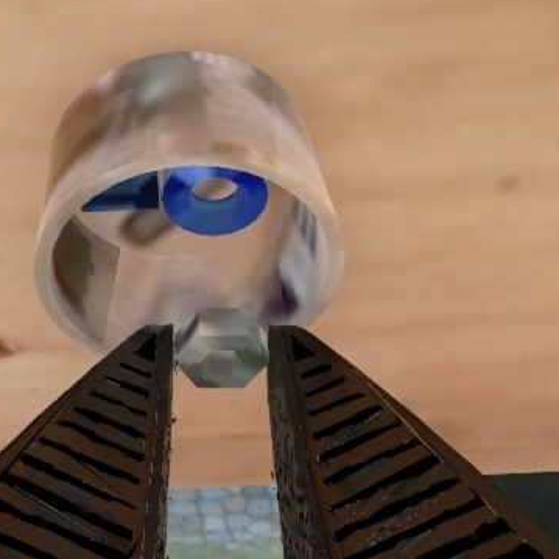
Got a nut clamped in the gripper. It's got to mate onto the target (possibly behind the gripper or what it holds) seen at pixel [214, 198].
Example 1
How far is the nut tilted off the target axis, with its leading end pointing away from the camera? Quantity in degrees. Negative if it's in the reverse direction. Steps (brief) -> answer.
If it were straight, the nut would be seen about 50° from end-on
It's seen about 49° from end-on
Its tail end leans 50 - 49 = 1° nearer to the camera, so its leading end points further from the camera
Answer: 1
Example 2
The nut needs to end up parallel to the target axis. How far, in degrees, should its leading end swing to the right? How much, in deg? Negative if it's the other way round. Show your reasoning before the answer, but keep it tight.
Leading end at (220, 335)
10 mm back along its center line: (223, 392)
If it were straight, that would be at (224, 392)
The difference has a component of 1.1 px to the left
At about 7.52 px/mm, that's 1.1 / 7.52 = 0.1 mm
Its tail end leans asin(0.1 / 10) = 1° that way, so its leading end points to the right
Answer: -1
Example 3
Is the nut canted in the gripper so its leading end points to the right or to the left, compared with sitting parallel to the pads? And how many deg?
0°
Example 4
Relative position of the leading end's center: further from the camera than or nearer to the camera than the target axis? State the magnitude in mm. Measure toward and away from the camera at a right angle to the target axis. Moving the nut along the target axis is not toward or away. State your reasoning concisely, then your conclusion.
Leading end at (220, 335), target at (214, 198)
Gap along the axis ≈ 19.1 mm
Pushed straight on, it lands at (215, 241)
Its miss has a component of 42.8 px further from the camera
Scale that way ≈ 4.79 px/mm
Offset = 42.8 / 4.79 = 8.9 mm
Answer: further, 8.9 mm
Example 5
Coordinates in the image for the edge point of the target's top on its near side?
(212, 156)
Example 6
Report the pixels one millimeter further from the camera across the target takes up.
5.0
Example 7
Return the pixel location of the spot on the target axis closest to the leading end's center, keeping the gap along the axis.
(220, 291)
